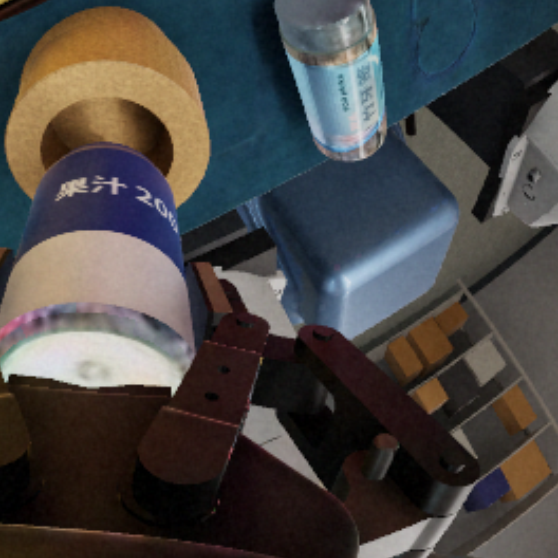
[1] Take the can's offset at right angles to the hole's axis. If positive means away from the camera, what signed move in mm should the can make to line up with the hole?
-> -11.0 mm
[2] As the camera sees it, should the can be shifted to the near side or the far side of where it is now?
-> the near side
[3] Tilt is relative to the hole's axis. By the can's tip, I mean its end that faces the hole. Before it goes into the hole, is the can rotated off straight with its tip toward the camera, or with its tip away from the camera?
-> It's rotated with its tip away from the camera.
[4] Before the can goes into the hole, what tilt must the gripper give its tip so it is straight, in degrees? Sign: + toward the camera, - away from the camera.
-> +10°
